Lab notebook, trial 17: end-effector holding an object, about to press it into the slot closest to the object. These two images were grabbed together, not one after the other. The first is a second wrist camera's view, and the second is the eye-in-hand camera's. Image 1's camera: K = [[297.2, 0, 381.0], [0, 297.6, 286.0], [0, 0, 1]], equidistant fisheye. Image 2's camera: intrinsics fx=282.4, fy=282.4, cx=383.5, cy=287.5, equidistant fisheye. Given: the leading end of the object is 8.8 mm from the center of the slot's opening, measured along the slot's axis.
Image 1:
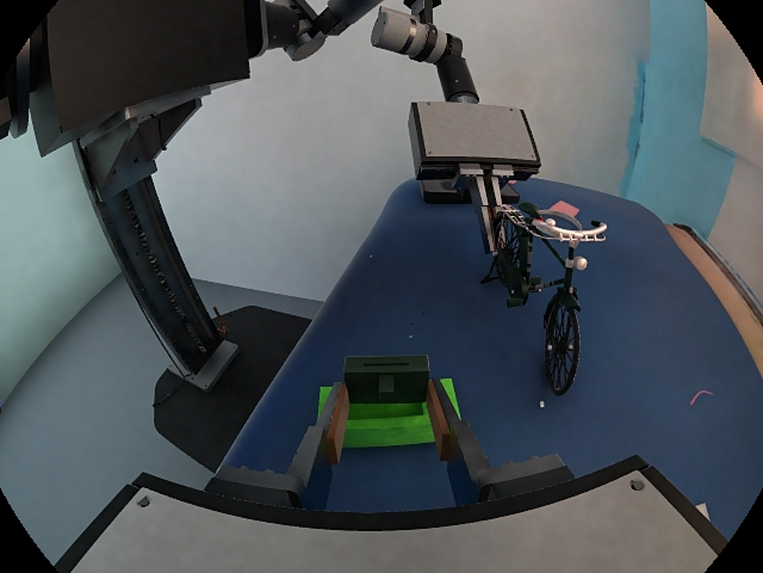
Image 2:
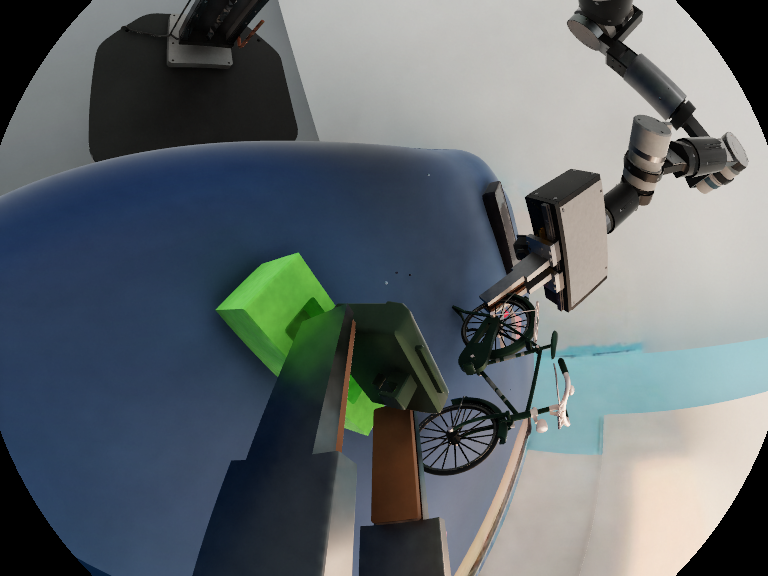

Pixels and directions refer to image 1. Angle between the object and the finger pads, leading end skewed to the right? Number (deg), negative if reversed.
0

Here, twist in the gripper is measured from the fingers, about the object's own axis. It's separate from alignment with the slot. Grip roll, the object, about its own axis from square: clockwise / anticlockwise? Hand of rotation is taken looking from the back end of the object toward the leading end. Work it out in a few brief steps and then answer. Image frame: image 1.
Across its leading end, its midline runs from [349, 394] to [425, 392]
Square in the fingers, that would run from [349, 394] to [425, 391]
So it's rolled about 2° clockwise
Answer: Clockwise

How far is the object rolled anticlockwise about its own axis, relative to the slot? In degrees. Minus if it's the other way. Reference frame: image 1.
-3

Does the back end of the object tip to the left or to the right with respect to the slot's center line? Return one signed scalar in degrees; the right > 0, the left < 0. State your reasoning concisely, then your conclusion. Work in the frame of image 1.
Leading end at [387, 394]
30 mm back along its center line: [386, 362]
If it were straight, that would be at [385, 362]
The difference has a component of 0.3 px to the right
At about 2.08 px/mm, that's 0.3 / 2.08 = 0.1 mm
Its back end leans asin(0.1 / 30) = 0° that way
Answer: 0

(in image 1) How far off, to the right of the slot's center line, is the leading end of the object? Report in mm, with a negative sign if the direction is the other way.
2.3

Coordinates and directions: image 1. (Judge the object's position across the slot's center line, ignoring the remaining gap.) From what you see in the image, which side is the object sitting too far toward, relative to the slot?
The right

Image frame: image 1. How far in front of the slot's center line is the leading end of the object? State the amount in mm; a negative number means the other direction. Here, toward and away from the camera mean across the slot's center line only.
-2.0

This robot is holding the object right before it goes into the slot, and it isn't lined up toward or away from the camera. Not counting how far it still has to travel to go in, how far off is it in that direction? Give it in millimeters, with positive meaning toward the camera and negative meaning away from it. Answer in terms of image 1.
-2.0 mm
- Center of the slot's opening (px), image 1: [384, 404]
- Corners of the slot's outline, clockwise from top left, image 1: [344, 394], [422, 388], [426, 414], [343, 420]
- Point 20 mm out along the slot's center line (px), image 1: [383, 386]
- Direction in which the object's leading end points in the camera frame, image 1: [0.04, 0.78, 0.62]
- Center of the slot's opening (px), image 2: [334, 355]
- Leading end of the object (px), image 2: [355, 357]
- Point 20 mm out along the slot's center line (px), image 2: [373, 360]
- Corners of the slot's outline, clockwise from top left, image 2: [312, 295], [372, 372], [353, 405], [283, 330]
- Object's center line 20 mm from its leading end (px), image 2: [399, 361]
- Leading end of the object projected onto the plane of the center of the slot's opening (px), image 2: [339, 355]
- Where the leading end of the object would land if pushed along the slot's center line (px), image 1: [388, 401]
